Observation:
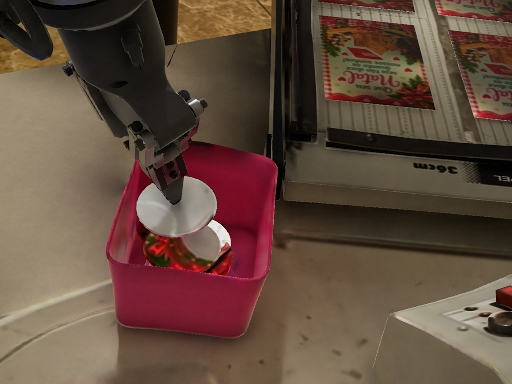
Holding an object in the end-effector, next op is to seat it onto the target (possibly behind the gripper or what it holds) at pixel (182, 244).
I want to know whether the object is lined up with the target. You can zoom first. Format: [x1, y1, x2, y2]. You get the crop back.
[100, 130, 270, 300]
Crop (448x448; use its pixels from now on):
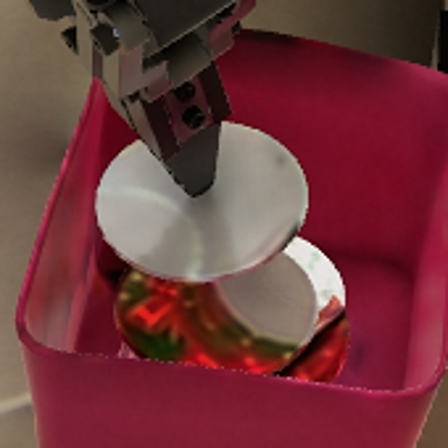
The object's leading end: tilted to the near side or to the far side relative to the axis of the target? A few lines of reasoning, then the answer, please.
If it were straight, the object would be seen about 47° from end-on
It's seen about 42° from end-on
Its top leans 47 - 42 = 5° to the near side, so its leading end points to the far side
Answer: Far side
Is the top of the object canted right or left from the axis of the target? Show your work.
Leading end at (202, 202)
10 mm back along its center line: (200, 175)
If it were straight, that would be at (204, 172)
The difference has a component of 3.9 px left
At about 4.05 px/mm, that's 3.9 / 4.05 = 1.0 mm
Its top leans asin(1.0 / 10) = 6° that way, so its leading end points right
Answer: Left
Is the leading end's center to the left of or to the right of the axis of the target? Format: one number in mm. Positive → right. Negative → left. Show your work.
Leading end at (202, 202), target at (216, 300)
Gap along the axis ≈ 30.0 mm
Pushed straight on, it lands at (198, 287)
Its miss has a component of 19.3 px left
Scale that way ≈ 3.86 px/mm
Offset = 19.3 / 3.86 = 5.0 mm
Answer: -5.0
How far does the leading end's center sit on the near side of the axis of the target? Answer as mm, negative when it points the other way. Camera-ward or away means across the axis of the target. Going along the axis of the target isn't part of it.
-4.7
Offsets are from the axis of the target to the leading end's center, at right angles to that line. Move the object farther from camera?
No
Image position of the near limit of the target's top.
(212, 377)
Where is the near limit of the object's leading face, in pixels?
(198, 283)
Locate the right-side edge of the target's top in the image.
(319, 306)
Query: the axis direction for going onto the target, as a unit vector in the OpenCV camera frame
[-0.10, 0.75, 0.66]
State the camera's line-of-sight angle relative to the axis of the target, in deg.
45 deg
